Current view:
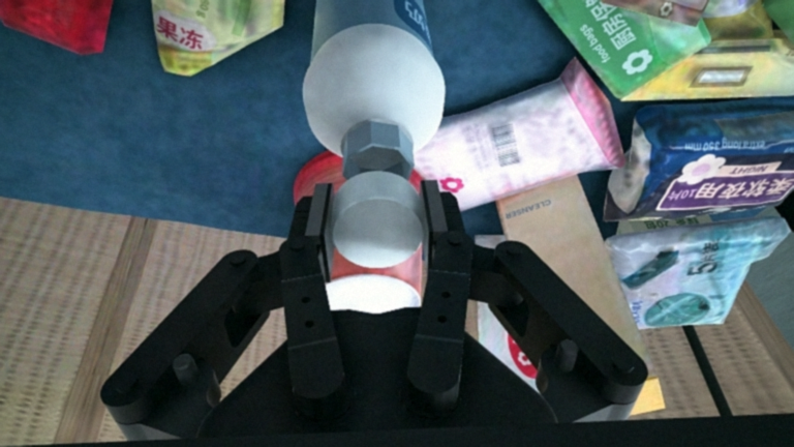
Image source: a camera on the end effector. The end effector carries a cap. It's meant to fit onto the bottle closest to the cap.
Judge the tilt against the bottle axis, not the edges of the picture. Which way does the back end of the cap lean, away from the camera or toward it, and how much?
Toward the camera, 12.3 degrees.

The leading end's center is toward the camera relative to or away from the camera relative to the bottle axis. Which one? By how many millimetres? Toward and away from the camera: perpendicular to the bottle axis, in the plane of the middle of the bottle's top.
Away, 5.7 mm

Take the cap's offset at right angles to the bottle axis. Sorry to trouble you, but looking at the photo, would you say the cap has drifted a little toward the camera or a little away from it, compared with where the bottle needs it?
away

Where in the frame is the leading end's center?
[377, 208]

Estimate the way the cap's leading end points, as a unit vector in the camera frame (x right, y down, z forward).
[-0.05, -0.62, 0.78]

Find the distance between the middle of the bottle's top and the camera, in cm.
20.5 cm

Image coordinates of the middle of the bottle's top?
[378, 170]

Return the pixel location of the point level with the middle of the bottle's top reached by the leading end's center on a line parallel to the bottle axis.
[375, 180]

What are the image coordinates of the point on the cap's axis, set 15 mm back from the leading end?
[377, 231]

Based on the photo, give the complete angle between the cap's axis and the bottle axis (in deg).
12.3 degrees
